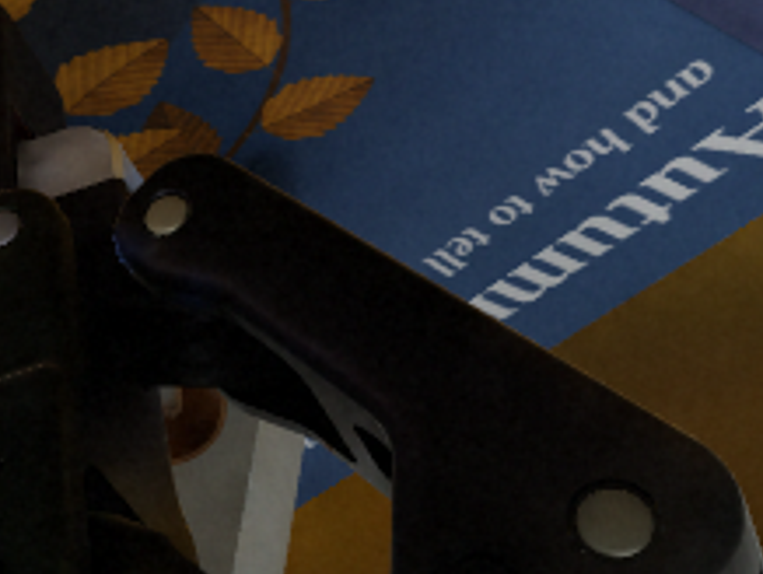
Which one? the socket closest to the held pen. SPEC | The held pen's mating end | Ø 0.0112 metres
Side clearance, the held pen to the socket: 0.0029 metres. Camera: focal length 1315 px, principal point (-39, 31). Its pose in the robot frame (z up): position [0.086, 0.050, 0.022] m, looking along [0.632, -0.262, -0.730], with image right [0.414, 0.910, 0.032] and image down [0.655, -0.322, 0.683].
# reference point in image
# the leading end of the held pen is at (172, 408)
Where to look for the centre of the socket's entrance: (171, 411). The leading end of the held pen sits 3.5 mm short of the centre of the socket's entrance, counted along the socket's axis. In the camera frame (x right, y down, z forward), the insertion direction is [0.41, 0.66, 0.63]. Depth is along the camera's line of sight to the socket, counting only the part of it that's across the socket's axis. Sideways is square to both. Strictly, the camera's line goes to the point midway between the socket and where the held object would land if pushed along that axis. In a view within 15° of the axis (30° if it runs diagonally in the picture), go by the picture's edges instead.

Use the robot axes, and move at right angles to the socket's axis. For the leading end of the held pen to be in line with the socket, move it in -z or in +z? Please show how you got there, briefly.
Move right ≈ -0.3 mm, along [0.00, 0.93, -0.37]
Move away from the camera ≈ 1.8 mm, along [0.00, -0.37, -0.93]
z: -0.3 × -0.37 + 1.8 × -0.93 = -1.6 mm
Final answer: -z
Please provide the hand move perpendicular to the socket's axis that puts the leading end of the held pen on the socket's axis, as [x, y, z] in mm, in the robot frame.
[0.0, -0.9, -1.6]
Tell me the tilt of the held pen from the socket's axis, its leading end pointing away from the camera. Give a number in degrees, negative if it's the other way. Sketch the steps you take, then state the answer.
Leading end at (172, 408)
10 mm back along its center line: (148, 375)
If it were straight, that would be at (152, 379)
The difference has a component of 5.8 px away from the camera
At about 5.36 px/mm, that's 5.8 / 5.36 = 1.1 mm
Its rear end leans asin(1.1 / 10) = 6° that way, so its leading end points toward the camera
Final answer: -6
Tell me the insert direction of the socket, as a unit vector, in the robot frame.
[1.00, 0.00, 0.00]
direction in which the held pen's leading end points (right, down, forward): [0.46, 0.70, 0.54]
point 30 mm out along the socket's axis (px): (110, 319)
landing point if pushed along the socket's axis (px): (178, 418)
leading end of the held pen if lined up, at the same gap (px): (165, 401)
